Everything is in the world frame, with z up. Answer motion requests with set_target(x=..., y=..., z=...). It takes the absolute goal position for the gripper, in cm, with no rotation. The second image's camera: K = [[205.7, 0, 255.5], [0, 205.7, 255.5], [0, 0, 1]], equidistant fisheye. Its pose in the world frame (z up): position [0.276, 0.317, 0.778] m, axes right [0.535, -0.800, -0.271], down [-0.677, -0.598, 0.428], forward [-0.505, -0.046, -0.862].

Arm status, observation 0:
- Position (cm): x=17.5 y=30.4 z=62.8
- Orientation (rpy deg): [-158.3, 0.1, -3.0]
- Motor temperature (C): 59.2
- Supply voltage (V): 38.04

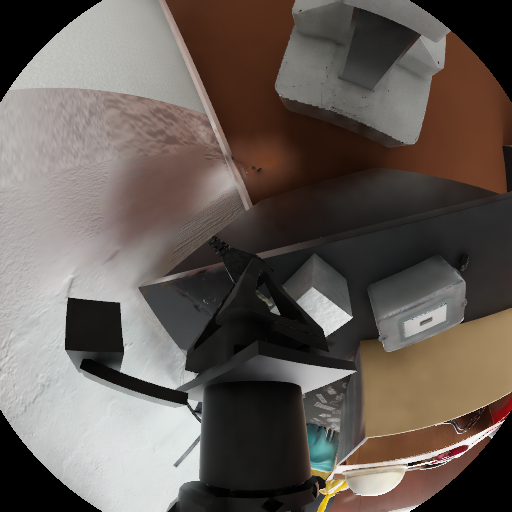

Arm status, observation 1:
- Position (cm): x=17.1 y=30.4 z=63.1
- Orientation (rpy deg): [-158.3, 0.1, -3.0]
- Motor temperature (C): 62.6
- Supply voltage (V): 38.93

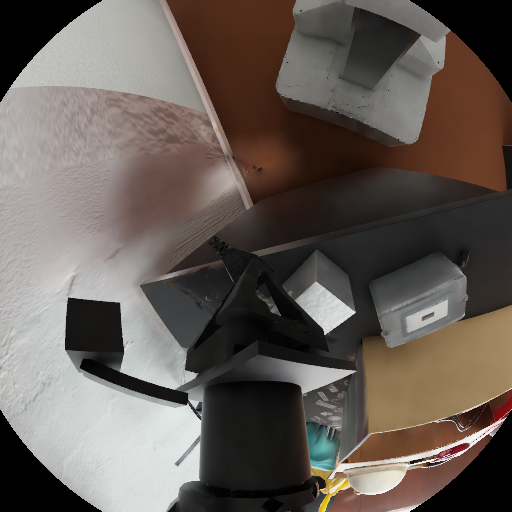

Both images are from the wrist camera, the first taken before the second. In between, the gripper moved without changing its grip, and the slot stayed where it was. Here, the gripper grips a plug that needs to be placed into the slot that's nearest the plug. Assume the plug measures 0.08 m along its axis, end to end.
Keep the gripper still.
set_target(x=17.1, y=30.4, z=63.1)

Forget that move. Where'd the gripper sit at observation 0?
x=17.5 y=30.4 z=62.8

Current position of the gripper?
x=17.1 y=30.4 z=63.1
